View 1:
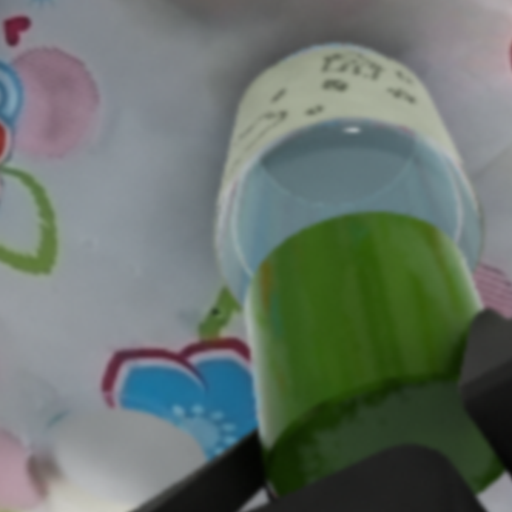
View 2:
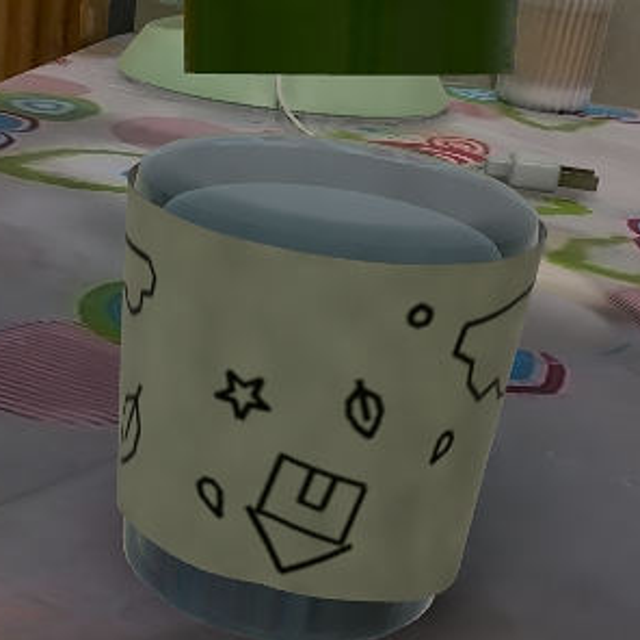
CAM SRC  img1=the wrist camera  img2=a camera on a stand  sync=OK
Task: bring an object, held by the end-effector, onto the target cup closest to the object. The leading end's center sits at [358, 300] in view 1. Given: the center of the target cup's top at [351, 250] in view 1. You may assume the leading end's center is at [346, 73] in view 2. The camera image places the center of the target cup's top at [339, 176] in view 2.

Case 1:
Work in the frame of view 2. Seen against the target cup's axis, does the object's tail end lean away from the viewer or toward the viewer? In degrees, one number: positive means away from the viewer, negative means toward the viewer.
+8.1
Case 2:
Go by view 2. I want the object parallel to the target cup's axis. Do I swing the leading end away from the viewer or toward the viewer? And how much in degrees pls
8.1 degrees away
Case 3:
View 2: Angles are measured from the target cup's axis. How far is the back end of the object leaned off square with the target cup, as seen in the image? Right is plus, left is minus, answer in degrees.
-7.2°
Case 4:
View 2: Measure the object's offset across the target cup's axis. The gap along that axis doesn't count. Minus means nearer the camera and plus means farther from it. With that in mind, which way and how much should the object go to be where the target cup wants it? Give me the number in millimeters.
-3 mm
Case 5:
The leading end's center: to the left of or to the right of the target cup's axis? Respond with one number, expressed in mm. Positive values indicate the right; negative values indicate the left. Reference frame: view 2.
-1
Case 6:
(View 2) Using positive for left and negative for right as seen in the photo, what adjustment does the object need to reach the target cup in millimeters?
-1 mm
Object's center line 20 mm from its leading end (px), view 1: [374, 365]
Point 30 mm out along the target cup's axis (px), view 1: [361, 325]
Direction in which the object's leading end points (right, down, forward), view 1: [-0.17, -0.54, 0.82]
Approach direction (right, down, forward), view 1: [-0.08, -0.40, 0.91]
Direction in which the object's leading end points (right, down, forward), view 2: [0.00, 0.97, 0.26]
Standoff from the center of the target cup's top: 16 mm
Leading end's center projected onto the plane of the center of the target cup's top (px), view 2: [331, 170]
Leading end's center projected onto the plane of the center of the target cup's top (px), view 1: [353, 263]
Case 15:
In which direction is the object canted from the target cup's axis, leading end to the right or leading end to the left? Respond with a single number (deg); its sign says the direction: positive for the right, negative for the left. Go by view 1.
-4.3
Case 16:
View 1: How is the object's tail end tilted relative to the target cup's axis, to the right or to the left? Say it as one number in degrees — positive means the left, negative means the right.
-4.3
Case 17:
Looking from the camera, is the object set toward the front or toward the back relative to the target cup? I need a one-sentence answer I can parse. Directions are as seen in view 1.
It is set toward the back.
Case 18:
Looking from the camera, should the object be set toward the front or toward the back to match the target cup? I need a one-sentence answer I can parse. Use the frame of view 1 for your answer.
It should be set toward the front.
